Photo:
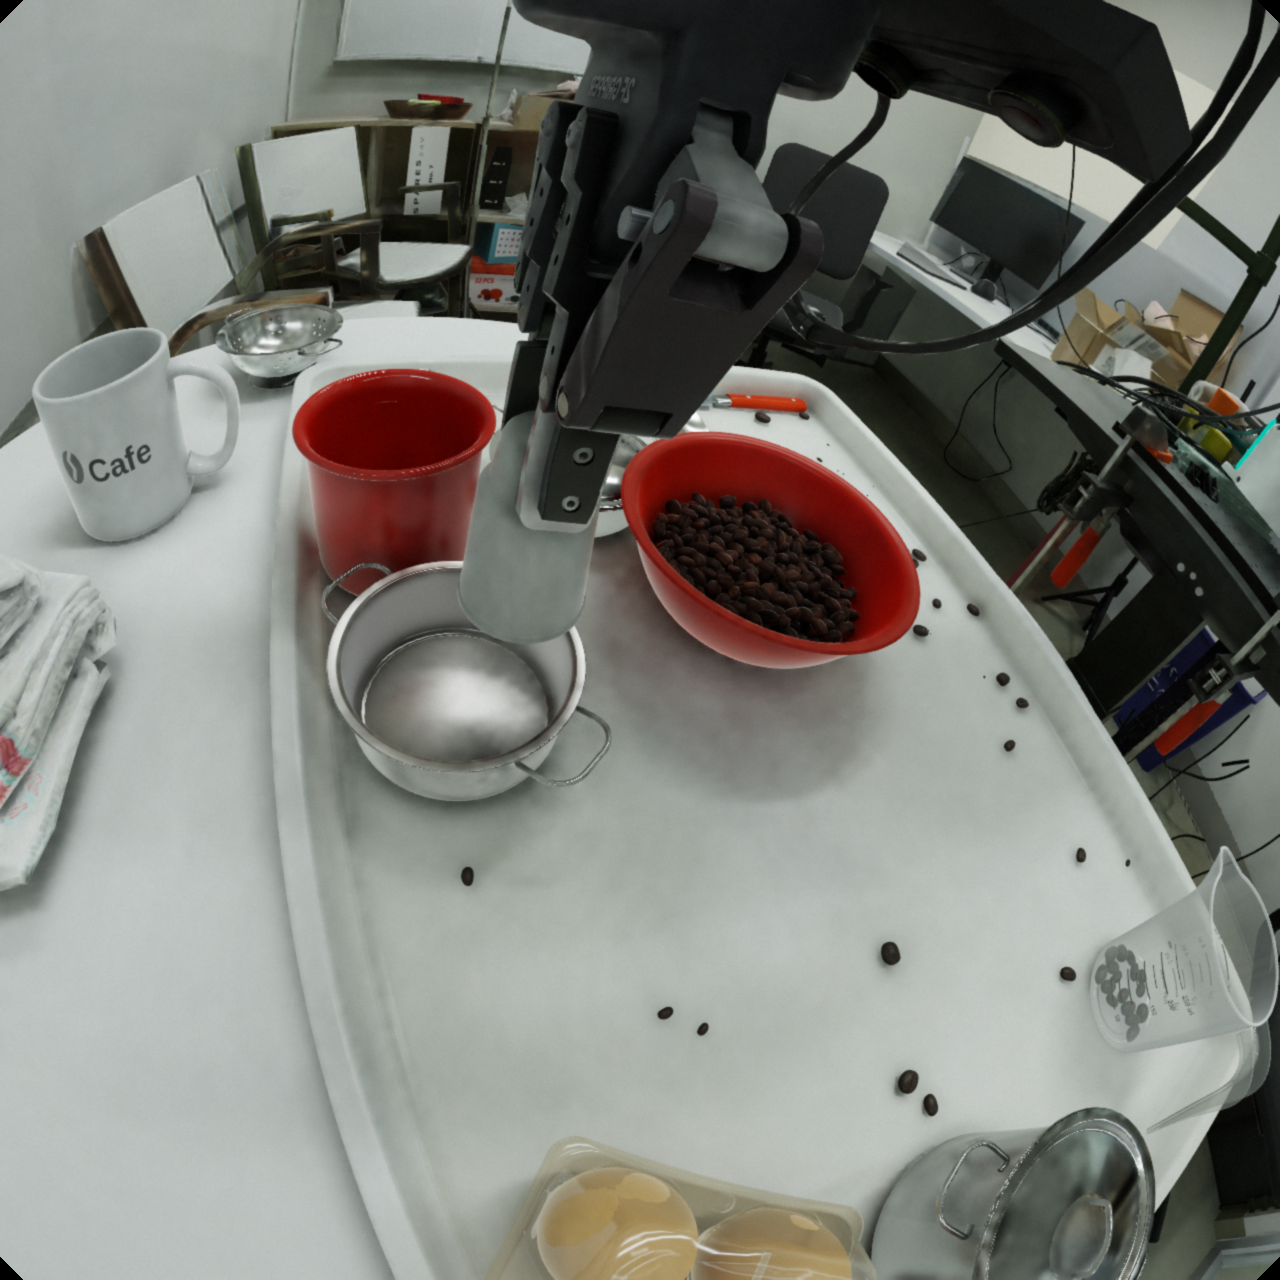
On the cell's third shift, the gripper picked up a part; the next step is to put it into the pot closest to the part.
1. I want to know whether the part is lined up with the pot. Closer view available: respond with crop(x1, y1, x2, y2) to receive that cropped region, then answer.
crop(160, 380, 720, 940)
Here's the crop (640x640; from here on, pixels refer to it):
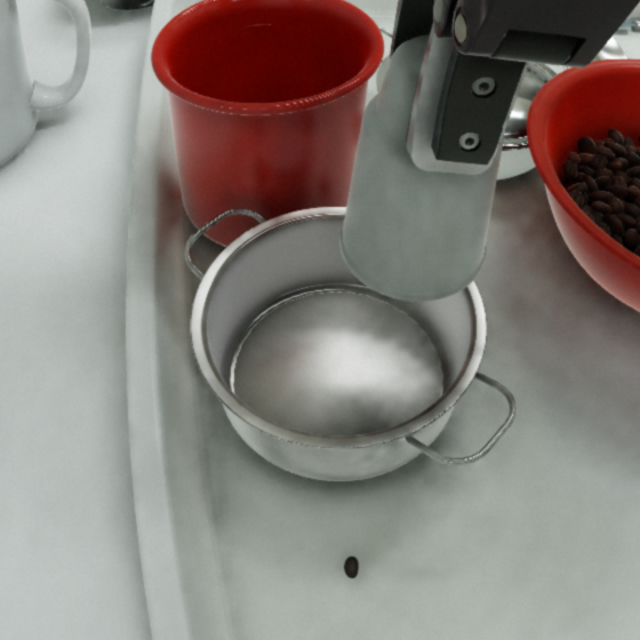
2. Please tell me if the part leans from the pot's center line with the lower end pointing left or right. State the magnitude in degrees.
0.5 degrees left
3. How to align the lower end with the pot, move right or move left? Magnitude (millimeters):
22.2 mm left
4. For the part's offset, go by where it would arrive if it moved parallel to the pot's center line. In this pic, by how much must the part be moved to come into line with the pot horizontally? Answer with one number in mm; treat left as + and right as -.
+22.2 mm
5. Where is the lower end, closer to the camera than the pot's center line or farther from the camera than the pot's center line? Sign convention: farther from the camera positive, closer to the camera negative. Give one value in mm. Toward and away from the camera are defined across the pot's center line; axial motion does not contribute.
14.4
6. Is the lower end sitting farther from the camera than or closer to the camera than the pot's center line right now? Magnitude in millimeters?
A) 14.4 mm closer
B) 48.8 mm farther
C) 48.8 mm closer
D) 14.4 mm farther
D
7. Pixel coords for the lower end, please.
(412, 244)
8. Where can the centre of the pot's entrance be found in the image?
(338, 311)
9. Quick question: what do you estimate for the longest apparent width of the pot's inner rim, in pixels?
273
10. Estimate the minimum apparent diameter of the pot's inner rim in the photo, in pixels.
220
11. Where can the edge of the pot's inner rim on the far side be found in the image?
(351, 214)
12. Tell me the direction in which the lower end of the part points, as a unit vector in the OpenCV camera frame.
[-0.25, 0.62, 0.74]
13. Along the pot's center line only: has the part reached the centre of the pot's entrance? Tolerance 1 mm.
No
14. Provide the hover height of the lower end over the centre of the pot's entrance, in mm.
19.7
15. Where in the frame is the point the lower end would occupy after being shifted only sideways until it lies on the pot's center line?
(339, 272)
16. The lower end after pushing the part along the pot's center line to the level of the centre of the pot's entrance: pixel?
(407, 283)
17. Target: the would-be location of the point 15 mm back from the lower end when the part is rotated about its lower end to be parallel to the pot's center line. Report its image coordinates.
(418, 211)
